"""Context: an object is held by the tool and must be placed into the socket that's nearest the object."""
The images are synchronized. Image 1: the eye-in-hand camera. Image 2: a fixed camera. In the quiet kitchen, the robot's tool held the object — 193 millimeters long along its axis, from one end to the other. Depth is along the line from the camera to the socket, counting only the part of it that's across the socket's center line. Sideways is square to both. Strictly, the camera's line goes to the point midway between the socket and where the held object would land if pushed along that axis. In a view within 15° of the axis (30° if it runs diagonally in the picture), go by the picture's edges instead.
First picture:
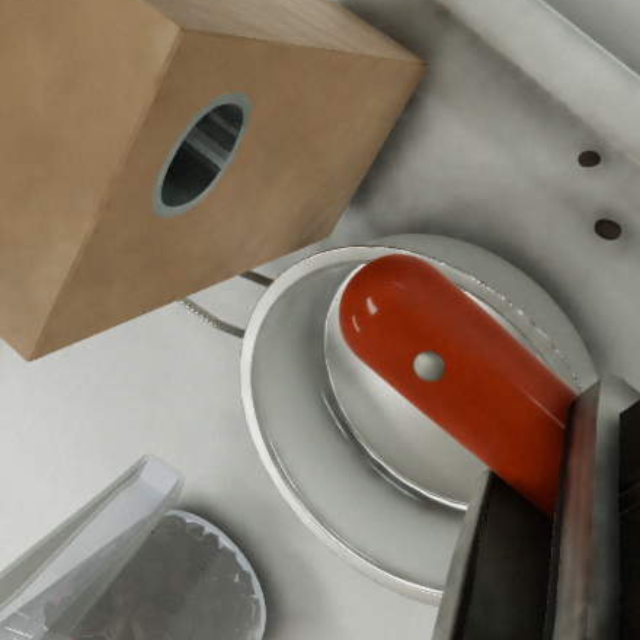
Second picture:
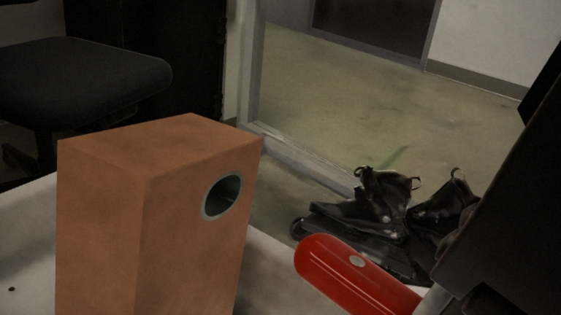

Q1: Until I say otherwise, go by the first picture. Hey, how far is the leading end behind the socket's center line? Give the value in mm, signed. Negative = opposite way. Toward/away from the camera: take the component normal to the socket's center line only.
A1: +4.2
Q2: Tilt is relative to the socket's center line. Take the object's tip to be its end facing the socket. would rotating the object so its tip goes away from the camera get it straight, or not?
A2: yes
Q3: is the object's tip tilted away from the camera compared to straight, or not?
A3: no
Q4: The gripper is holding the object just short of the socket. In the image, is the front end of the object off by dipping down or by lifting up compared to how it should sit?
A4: up
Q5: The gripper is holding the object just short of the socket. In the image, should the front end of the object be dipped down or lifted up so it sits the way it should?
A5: down
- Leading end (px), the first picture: [353, 275]
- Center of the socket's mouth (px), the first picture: [203, 156]
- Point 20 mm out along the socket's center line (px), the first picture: [301, 231]
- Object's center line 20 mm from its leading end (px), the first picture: [454, 362]
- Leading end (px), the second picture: [300, 243]
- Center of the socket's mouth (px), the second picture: [223, 195]
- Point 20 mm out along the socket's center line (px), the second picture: [278, 218]
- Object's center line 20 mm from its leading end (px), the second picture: [359, 285]
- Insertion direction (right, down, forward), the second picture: [-0.87, -0.31, 0.39]
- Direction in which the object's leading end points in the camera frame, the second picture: [-0.75, -0.47, 0.46]
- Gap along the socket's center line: 29.3 mm
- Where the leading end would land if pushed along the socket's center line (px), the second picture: [217, 207]
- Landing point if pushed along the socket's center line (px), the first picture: [212, 166]
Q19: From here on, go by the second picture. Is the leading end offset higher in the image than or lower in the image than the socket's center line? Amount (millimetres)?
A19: 4.2 mm lower
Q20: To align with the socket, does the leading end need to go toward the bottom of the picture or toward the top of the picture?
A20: Up
